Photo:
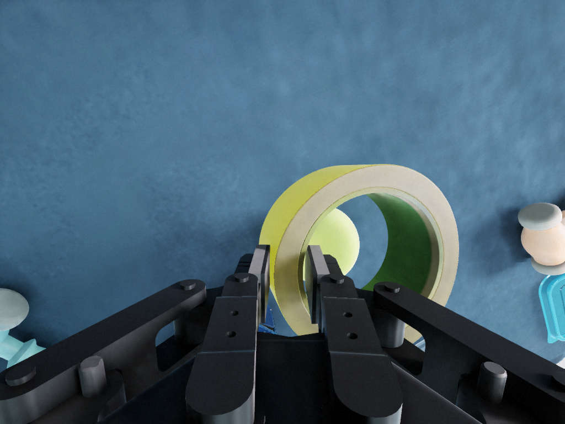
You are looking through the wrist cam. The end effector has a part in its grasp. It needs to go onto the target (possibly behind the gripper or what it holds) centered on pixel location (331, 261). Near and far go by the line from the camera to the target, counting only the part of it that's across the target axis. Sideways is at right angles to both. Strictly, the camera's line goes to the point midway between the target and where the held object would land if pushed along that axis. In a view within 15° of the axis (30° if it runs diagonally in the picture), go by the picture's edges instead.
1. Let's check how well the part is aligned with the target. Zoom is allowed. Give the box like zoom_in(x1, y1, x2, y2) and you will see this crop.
zoom_in(220, 140, 440, 360)
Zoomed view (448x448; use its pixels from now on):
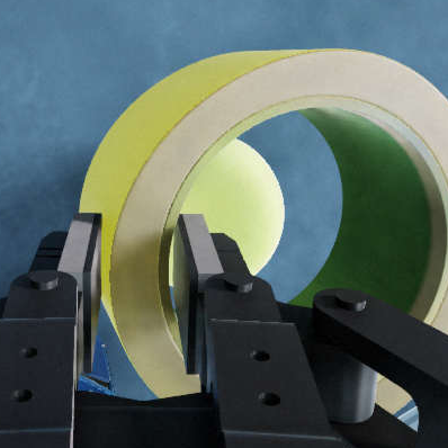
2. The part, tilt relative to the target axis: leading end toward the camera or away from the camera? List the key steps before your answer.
Leading end at (237, 210)
30 mm back along its center line: (279, 235)
If it were straight, that would be at (273, 253)
The difference has a component of 9.9 px toward the camera
At about 3.01 px/mm, that's 9.9 / 3.01 = 3.3 mm
Its back end leans asin(3.3 / 30) = 6° that way, so its leading end points away from the camera
=> away
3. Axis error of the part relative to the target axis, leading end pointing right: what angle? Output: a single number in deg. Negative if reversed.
-8
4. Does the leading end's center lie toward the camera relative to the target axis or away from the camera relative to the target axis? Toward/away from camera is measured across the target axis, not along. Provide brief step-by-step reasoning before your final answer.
Leading end at (237, 210), target at (226, 247)
Gap along the axis ≈ 14.4 mm
Pushed straight on, it lands at (223, 193)
Its miss has a component of 45.7 px toward the camera
Scale that way ≈ 2.46 px/mm
Offset = 45.7 / 2.46 = 18.6 mm
=> toward
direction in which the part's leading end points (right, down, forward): [-0.22, -0.14, 0.97]
